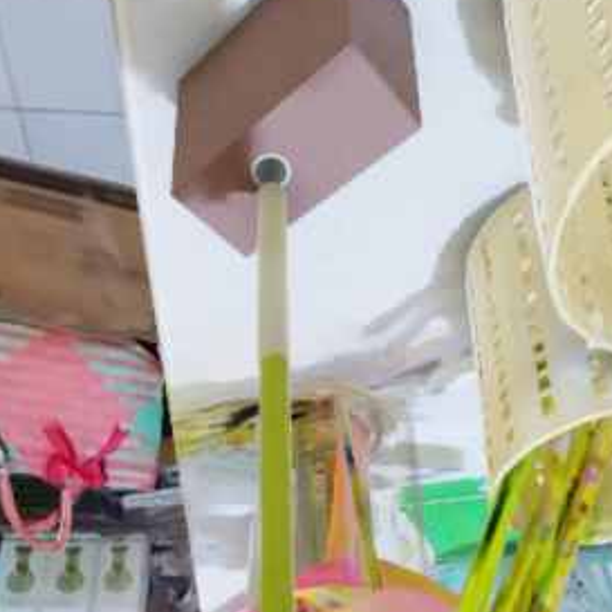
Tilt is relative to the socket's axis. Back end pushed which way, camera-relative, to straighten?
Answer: Away from the camera.

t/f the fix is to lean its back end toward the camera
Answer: false

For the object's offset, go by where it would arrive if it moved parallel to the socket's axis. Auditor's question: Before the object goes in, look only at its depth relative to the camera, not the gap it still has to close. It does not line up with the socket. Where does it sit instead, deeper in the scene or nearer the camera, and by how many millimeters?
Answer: Deeper in the scene, 3.3 mm
